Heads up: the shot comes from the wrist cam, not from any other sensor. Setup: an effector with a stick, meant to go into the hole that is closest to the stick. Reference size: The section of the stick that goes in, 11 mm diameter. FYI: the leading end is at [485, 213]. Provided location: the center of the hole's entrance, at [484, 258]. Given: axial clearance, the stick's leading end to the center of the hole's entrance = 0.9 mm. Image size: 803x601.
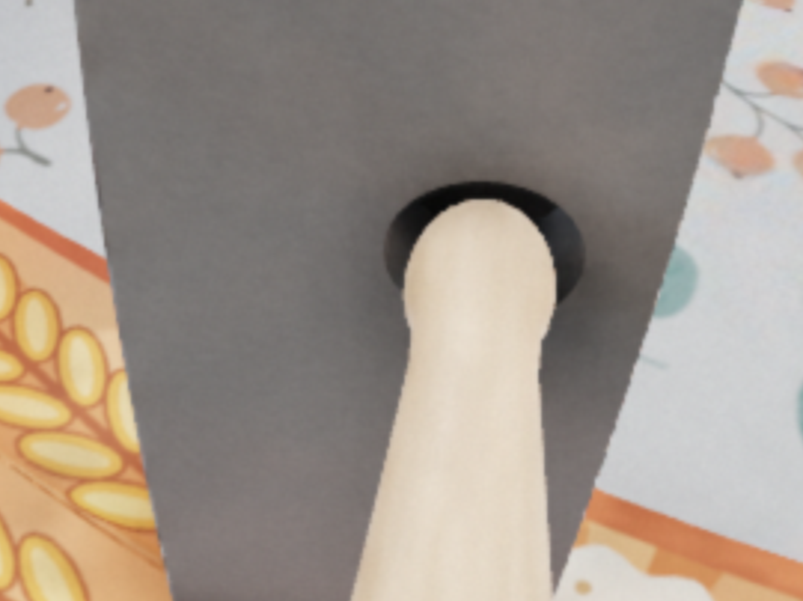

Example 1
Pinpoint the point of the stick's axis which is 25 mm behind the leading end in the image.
[461, 506]

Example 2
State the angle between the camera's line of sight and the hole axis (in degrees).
44.3°

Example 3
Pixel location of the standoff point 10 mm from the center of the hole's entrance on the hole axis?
[478, 349]

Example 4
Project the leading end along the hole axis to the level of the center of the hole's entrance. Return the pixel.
[486, 206]

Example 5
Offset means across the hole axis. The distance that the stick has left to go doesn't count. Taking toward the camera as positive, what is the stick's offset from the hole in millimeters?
6 mm

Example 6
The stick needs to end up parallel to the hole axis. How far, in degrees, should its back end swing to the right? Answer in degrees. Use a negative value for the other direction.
0.8

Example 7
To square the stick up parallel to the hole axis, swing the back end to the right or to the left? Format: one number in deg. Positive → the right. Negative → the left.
0.8

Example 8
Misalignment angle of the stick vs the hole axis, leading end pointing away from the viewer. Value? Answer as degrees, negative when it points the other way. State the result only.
-7.5

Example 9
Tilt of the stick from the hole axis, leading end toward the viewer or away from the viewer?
Toward
